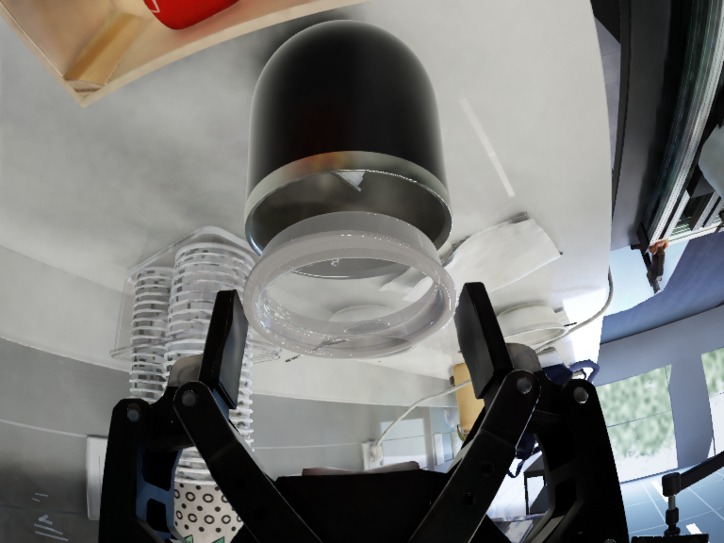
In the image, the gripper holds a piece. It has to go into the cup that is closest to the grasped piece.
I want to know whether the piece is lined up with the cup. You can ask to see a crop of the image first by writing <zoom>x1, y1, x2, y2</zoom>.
<zoom>210, 50, 550, 390</zoom>
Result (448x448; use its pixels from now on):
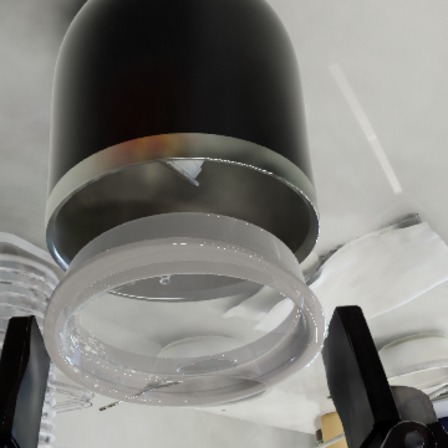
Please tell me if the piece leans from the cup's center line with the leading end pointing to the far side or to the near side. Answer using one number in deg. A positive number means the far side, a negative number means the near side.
12.3
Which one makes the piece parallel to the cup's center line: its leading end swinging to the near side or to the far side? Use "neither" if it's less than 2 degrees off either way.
Near side
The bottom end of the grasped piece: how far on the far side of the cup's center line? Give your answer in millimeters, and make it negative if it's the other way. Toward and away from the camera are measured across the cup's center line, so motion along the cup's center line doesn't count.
11.8
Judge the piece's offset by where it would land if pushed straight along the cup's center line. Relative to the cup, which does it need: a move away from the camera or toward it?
toward
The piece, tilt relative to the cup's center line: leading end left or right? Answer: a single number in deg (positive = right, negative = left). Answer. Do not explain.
-0.3
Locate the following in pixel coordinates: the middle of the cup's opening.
x=183, y=246
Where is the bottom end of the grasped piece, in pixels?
x=184, y=299
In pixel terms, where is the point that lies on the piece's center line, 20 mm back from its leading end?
x=187, y=358
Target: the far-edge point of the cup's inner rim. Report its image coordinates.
x=185, y=300
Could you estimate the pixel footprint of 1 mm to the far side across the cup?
1.8
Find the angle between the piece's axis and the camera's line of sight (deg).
53.6 degrees
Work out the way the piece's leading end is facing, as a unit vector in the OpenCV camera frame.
[-0.06, -0.79, 0.61]
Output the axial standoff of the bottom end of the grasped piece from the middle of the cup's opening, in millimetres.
11.3 mm
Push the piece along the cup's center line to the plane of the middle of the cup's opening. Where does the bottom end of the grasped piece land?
x=183, y=266
